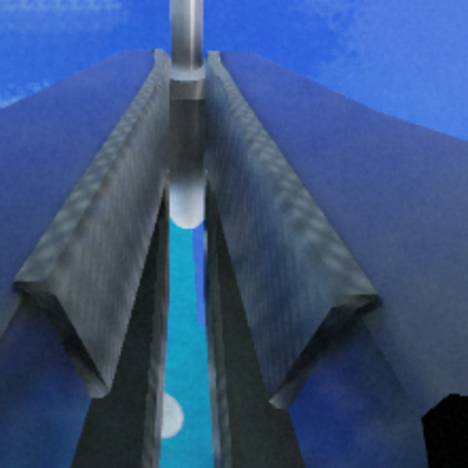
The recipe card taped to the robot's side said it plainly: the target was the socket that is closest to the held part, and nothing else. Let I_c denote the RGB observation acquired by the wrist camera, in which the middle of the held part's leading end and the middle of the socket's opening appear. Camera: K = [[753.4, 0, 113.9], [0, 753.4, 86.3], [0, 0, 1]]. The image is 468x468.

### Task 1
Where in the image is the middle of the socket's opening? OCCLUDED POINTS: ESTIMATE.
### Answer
(155, 413)
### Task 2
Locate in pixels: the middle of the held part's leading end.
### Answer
(187, 222)
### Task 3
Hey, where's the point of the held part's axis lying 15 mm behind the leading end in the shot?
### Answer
(186, 106)
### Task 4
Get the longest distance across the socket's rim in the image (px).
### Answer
53
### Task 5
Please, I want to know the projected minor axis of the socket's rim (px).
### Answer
43
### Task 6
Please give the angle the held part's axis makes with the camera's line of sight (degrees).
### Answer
53.4
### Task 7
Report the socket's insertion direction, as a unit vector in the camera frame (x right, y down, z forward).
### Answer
[-0.10, 0.88, 0.47]
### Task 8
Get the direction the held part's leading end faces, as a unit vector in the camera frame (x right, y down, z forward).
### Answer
[0.05, 0.90, 0.44]
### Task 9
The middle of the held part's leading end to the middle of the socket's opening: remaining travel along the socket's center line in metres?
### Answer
0.0364 m
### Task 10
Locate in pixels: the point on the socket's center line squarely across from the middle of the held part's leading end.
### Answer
(195, 205)
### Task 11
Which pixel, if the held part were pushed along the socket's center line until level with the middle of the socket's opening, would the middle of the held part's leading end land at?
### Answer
(148, 434)
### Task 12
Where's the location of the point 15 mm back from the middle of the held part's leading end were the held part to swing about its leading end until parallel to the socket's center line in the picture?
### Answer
(208, 109)
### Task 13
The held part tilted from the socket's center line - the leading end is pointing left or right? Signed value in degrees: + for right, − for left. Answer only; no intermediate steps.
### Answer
8.7
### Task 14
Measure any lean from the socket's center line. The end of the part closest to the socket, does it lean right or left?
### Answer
It leans right.
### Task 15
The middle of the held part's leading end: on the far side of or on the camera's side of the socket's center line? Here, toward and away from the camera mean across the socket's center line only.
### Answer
Camera's side
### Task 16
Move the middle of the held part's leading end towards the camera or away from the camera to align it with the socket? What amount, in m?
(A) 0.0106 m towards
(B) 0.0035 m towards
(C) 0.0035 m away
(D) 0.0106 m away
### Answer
C
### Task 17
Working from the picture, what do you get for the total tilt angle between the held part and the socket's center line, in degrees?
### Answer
8.7
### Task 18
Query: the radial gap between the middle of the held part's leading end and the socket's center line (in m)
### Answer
0.0035
